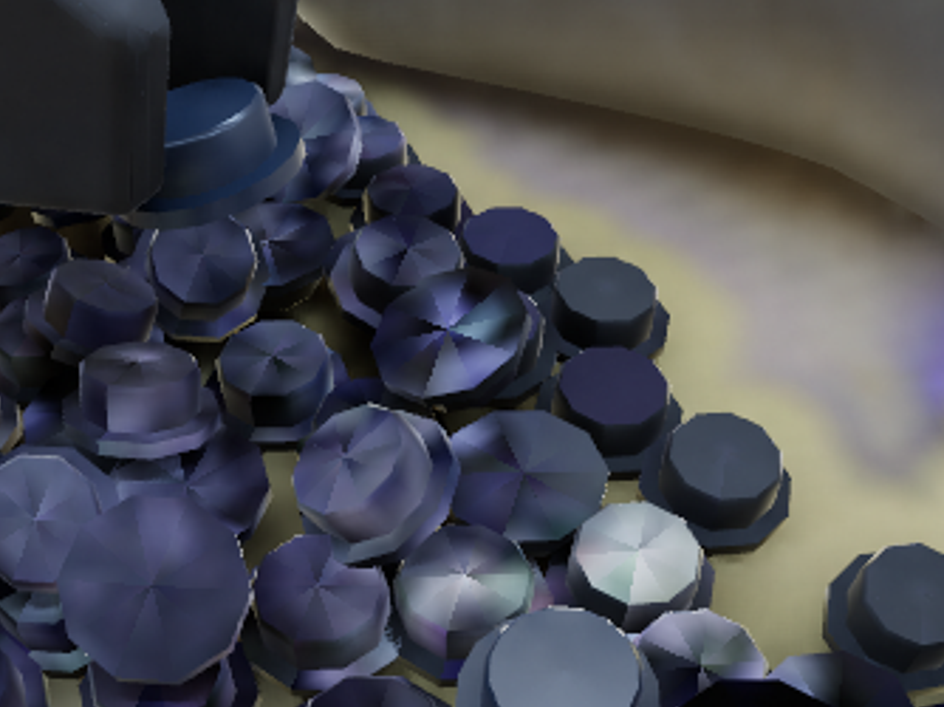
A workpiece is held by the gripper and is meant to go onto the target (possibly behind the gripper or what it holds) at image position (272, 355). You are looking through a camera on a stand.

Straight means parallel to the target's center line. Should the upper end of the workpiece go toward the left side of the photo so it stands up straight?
No

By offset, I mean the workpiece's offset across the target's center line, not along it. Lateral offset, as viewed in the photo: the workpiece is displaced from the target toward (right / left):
Left

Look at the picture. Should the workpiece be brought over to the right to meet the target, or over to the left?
right

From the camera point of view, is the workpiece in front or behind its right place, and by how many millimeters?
In front, 5 mm

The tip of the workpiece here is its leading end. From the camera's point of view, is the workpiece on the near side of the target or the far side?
The near side.

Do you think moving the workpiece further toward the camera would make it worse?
Yes

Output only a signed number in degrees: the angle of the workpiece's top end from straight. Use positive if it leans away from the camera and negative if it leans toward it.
9

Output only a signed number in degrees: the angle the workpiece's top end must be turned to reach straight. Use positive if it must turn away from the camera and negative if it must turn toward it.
-9
